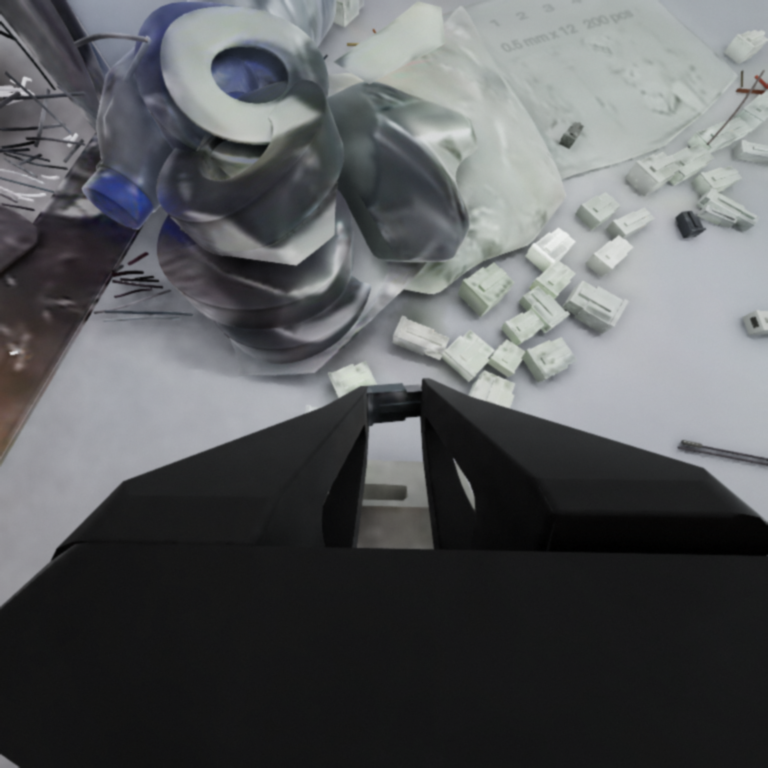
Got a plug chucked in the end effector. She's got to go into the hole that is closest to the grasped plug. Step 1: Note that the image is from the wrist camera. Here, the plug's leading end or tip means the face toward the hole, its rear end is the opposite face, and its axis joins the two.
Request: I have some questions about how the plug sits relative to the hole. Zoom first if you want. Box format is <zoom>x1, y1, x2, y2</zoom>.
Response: <zoom>270, 330, 480, 540</zoom>
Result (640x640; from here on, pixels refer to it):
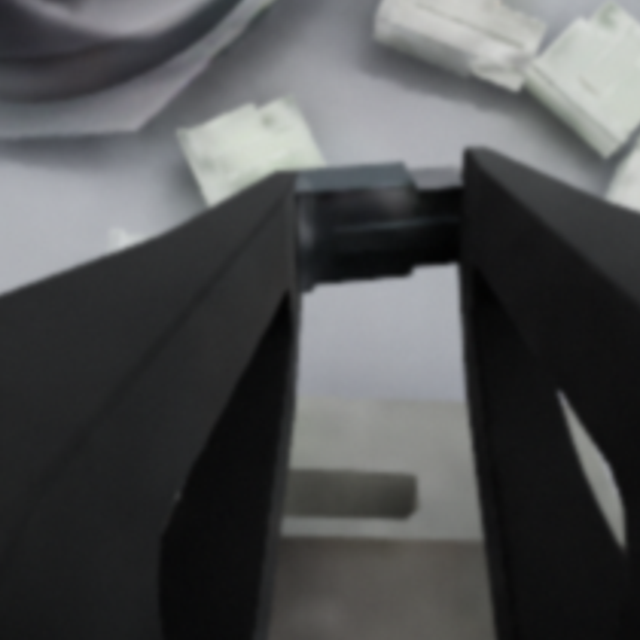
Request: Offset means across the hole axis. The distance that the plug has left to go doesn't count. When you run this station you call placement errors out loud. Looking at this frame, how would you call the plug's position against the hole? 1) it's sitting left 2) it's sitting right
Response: 2
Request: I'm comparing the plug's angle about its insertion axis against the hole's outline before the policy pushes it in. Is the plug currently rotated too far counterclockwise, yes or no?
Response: Yes.
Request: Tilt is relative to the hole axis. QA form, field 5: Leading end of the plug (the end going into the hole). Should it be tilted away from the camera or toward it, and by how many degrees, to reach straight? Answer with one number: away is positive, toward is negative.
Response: -11.1°
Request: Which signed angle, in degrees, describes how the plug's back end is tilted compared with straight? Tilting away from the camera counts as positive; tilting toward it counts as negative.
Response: -11.1°
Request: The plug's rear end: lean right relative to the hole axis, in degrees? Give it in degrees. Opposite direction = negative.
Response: -0.9
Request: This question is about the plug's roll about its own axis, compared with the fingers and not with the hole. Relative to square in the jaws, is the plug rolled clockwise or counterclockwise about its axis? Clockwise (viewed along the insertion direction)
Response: counterclockwise
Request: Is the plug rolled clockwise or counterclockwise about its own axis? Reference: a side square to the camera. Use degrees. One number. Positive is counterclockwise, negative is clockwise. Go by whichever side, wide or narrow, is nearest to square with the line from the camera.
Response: 13.1
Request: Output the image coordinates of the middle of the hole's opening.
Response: x=325, y=492
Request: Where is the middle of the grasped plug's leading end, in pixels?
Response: x=378, y=270
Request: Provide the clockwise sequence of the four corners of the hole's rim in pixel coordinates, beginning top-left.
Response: x=237, y=467, x=415, y=472, x=421, y=520, x=227, y=515
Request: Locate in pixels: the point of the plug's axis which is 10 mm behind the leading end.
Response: x=380, y=191
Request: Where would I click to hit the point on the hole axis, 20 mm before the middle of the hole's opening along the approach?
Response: x=329, y=338
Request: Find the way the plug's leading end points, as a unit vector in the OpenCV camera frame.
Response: [-0.01, 0.90, 0.43]
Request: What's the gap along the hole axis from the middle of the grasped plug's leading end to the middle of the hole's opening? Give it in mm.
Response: 28.5 mm
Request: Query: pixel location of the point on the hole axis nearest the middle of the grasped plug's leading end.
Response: x=331, y=269
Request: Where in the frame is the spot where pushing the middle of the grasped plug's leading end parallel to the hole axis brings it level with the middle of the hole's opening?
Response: x=369, y=493
